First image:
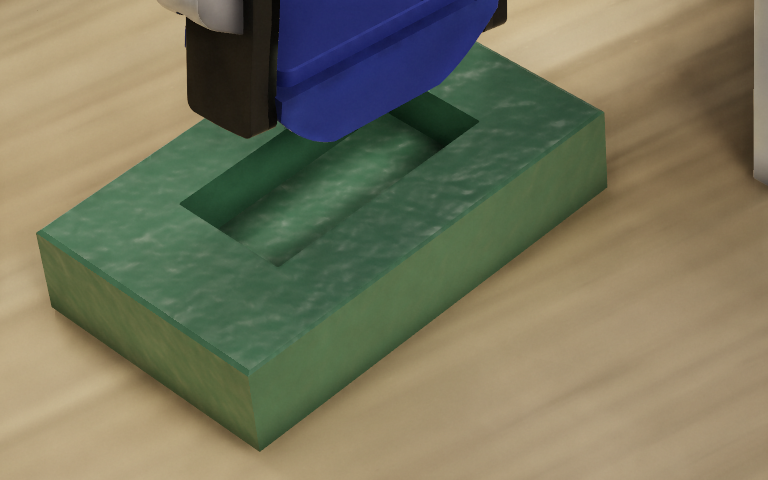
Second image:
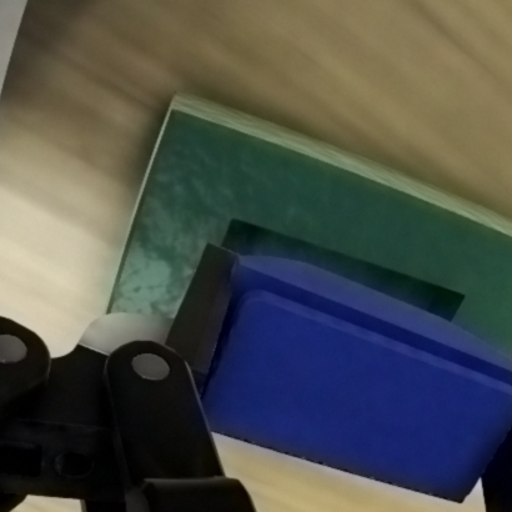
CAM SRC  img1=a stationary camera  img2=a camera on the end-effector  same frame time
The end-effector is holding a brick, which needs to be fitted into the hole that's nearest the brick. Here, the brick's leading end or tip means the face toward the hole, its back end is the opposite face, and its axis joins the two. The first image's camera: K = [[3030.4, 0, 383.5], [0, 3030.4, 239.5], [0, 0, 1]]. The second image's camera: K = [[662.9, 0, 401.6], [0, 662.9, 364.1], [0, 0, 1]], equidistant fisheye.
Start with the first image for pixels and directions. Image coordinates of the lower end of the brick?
(339, 74)

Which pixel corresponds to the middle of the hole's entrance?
(330, 162)

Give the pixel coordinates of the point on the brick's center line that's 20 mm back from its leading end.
(344, 4)

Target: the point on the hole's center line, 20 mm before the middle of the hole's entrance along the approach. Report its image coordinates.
(322, 94)

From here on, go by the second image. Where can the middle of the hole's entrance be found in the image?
(330, 314)

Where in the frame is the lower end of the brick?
(346, 357)

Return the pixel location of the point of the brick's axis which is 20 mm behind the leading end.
(364, 402)

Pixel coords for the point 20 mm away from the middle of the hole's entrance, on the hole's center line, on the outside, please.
(347, 358)

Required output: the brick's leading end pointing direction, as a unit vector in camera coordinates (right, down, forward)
[-0.24, -0.43, 0.87]

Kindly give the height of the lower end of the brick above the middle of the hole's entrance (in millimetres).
25.7 mm

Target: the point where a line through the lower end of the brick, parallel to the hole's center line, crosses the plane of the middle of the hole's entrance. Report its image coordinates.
(325, 300)

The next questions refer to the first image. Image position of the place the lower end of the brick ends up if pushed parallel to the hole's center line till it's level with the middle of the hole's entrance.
(349, 161)

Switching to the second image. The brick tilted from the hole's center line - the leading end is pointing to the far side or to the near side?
Far side

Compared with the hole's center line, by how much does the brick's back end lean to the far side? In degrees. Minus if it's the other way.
-8

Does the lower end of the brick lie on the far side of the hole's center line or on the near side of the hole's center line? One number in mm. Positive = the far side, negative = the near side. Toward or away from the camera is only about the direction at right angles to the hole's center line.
-4.3

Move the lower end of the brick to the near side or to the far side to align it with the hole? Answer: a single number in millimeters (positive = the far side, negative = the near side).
+4.3

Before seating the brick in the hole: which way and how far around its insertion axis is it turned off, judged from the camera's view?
clockwise 3°
